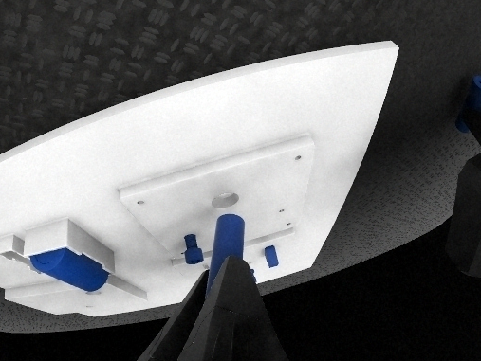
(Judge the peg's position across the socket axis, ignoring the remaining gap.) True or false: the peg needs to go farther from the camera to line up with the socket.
True
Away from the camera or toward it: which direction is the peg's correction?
Away from the camera.
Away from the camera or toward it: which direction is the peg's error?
Toward the camera.
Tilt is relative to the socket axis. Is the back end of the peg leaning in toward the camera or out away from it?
toward
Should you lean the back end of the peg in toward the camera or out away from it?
away
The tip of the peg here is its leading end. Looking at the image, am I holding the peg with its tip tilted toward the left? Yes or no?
No
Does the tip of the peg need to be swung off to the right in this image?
No.
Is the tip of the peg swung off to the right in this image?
Yes.
